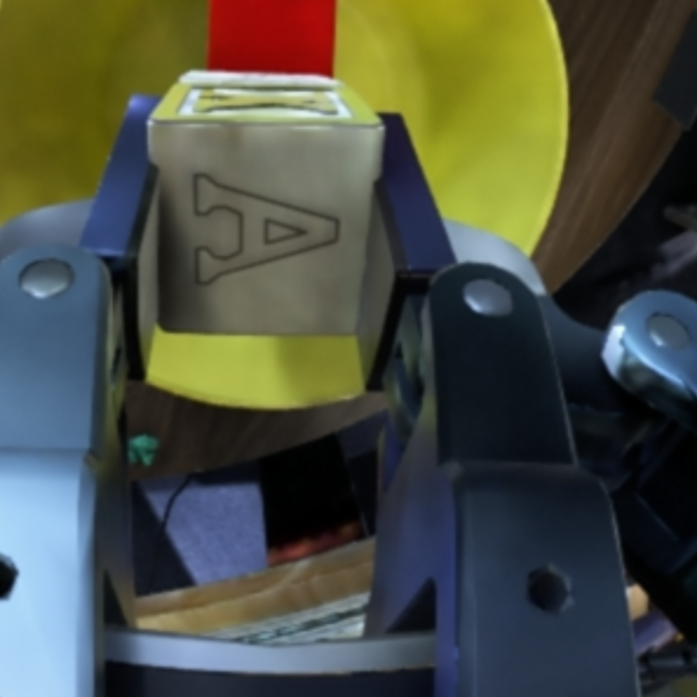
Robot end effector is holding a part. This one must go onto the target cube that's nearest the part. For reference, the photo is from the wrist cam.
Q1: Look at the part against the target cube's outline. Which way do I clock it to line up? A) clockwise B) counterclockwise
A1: A
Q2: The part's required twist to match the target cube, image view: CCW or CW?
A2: CW
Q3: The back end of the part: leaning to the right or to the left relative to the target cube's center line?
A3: left
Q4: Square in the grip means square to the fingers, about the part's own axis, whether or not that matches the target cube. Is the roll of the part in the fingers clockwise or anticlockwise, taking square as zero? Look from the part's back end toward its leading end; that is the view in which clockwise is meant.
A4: anticlockwise
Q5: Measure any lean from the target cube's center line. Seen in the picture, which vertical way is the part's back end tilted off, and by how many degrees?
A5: Down, 7°
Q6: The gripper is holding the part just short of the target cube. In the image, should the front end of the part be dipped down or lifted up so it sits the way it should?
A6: down
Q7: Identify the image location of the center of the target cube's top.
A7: x=259, y=161
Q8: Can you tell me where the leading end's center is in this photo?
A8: x=261, y=170
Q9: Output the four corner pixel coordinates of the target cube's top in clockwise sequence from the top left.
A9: x=177, y=76, x=347, y=83, x=337, y=241, x=174, y=237
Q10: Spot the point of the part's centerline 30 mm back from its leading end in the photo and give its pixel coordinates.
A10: x=264, y=240
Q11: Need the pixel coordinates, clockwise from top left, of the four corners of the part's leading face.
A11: x=175, y=81, x=350, y=84, x=341, y=250, x=178, y=249
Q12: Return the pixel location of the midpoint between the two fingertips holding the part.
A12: x=264, y=158
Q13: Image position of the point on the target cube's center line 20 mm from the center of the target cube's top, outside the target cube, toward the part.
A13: x=267, y=185
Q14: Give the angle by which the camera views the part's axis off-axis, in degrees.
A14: 18°
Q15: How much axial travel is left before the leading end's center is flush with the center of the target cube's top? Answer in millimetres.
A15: Hard to tell from nearly end-on: probably 0 to 10 mm. A side view would help.
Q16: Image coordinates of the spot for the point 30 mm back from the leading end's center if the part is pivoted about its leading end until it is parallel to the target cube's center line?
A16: x=275, y=215
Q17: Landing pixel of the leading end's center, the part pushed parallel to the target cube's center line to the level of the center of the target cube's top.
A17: x=259, y=163
